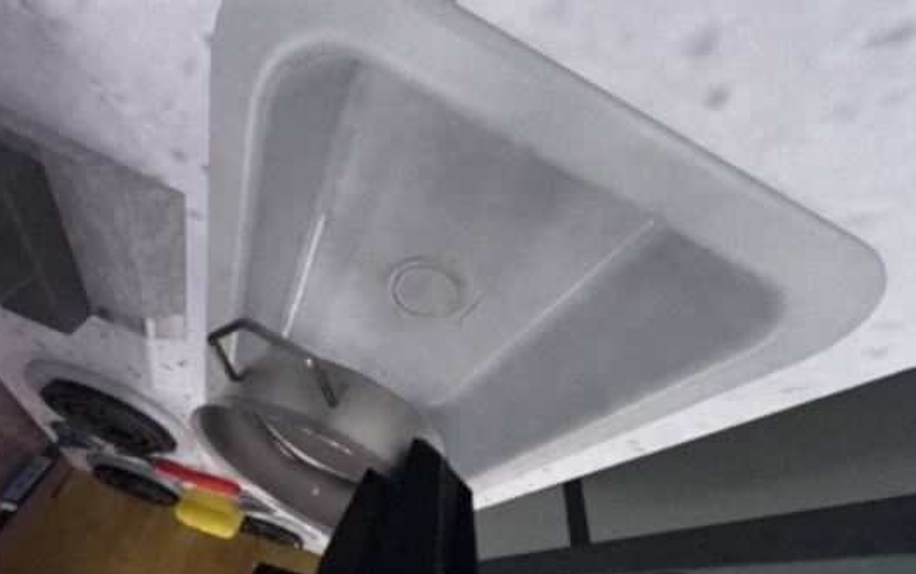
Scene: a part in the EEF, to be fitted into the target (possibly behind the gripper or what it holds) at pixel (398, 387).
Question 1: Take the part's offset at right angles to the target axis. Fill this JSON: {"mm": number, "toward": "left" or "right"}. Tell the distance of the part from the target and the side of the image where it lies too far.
{"mm": 21.0, "toward": "left"}
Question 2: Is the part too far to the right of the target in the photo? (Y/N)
N
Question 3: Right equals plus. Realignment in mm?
21.0 mm
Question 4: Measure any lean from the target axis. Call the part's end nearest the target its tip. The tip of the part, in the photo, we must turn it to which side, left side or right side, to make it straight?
left
